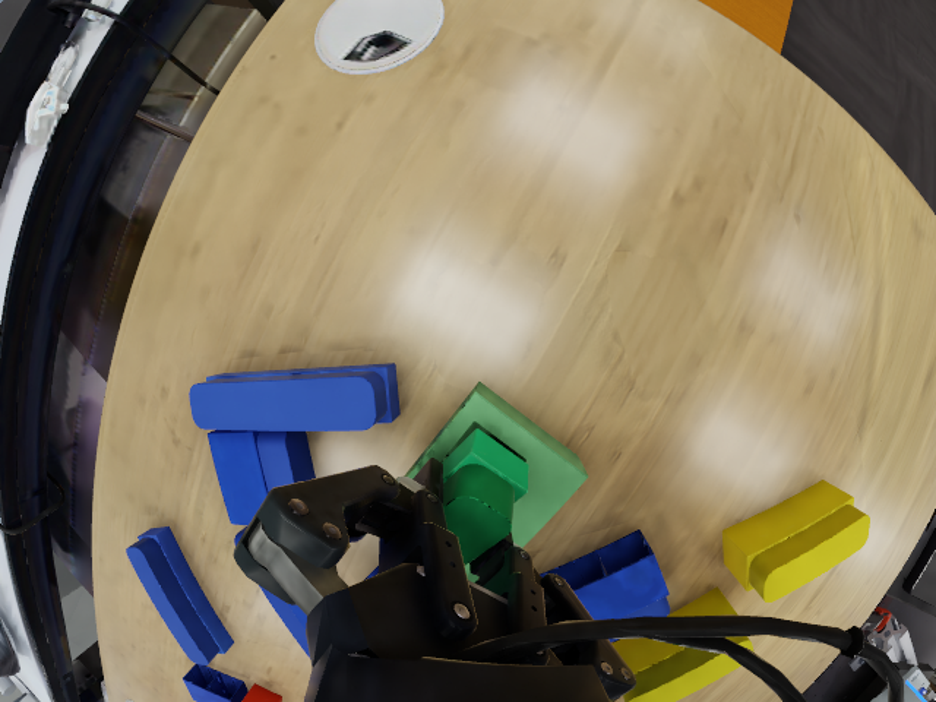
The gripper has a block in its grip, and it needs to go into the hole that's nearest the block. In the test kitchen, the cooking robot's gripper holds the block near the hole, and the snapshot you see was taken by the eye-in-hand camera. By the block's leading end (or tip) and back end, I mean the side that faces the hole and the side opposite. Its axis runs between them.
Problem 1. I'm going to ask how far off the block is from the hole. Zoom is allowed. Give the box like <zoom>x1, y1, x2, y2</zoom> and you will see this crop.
<zoom>320, 340, 620, 640</zoom>
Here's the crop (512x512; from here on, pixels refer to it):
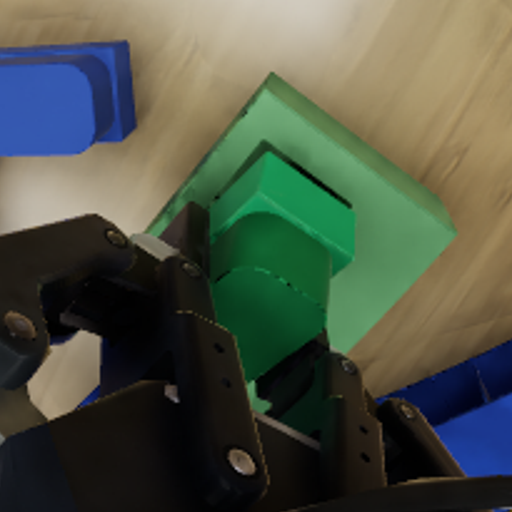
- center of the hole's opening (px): [241, 251]
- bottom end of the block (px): [242, 247]
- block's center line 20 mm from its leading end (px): [230, 295]
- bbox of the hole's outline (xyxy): [137, 138, 353, 350]
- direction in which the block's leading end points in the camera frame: [0.15, -0.38, 0.92]
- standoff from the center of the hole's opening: 11.7 mm
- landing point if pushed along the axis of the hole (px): [246, 232]
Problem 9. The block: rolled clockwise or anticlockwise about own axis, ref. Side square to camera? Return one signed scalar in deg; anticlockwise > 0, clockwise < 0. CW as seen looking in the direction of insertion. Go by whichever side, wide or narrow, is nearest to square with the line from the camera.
-26.6
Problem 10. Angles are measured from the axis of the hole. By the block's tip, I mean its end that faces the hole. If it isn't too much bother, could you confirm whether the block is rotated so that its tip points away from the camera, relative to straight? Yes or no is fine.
No
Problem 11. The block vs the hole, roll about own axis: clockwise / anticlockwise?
clockwise
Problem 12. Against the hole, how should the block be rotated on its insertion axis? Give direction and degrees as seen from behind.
Anticlockwise 2.2°
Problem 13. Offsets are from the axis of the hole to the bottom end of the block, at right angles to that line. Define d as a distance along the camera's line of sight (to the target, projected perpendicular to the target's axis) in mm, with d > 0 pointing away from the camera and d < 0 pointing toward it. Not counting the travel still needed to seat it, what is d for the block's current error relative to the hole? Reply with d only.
-6.5
